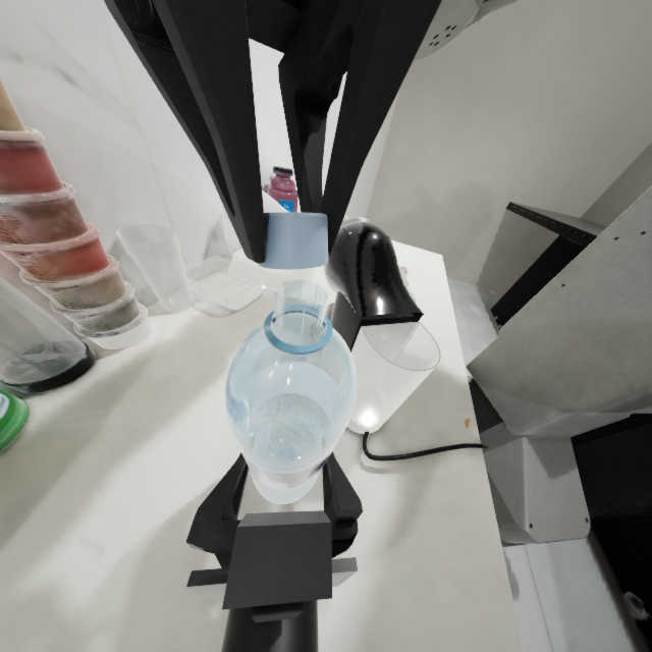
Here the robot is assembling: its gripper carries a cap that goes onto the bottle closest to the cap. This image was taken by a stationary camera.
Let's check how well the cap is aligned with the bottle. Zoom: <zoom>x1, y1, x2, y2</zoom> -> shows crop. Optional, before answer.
<zoom>210, 180, 370, 340</zoom>
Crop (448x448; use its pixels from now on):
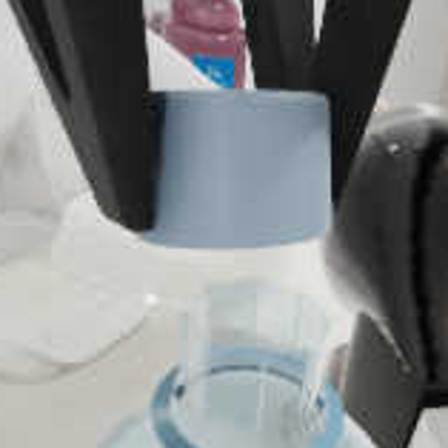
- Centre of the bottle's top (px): (258, 315)
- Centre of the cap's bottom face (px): (235, 229)
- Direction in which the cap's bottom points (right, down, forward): [0.00, 0.88, 0.47]
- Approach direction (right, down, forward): [-0.16, 0.73, 0.67]
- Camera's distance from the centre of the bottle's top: 8.3 cm
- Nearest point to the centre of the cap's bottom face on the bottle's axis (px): (263, 260)
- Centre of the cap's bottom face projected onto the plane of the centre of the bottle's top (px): (232, 282)
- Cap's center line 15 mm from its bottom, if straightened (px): (241, 120)
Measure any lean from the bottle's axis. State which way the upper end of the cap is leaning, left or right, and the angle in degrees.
Left, 8 degrees
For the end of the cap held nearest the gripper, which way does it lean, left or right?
left
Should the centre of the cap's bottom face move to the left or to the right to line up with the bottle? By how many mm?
Right, 4.3 mm
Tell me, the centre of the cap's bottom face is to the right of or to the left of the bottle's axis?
Left
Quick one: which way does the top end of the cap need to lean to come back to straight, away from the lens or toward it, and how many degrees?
Toward the lens, 15°
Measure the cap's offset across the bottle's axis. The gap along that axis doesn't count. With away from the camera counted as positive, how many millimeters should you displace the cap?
-8.6 mm
